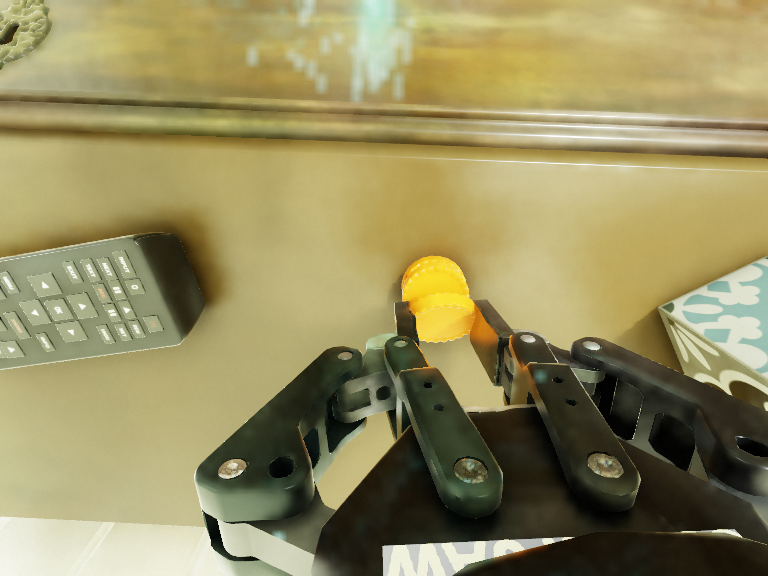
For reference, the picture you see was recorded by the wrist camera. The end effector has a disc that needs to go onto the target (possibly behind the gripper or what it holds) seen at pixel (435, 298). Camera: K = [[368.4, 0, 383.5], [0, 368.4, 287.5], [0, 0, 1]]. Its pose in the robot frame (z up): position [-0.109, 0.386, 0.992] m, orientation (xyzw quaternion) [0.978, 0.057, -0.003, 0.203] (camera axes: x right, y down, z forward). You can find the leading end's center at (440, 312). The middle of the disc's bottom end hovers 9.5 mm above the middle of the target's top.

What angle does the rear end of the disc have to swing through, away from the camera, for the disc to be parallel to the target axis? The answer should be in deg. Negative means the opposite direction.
-29

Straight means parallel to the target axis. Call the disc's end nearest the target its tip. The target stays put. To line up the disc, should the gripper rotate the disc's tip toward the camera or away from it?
Rotate the tip 29° away from the camera.

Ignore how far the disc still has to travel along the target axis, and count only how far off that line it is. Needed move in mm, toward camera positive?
3.2 mm

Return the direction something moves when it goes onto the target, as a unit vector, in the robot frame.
[0.00, 0.00, -1.00]

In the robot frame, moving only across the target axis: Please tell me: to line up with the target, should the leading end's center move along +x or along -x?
-x

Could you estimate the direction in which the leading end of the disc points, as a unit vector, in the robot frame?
[-0.12, 0.48, -0.87]
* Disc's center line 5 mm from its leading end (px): (441, 322)
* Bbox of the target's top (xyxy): [402, 266, 469, 327]
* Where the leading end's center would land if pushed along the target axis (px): (438, 303)
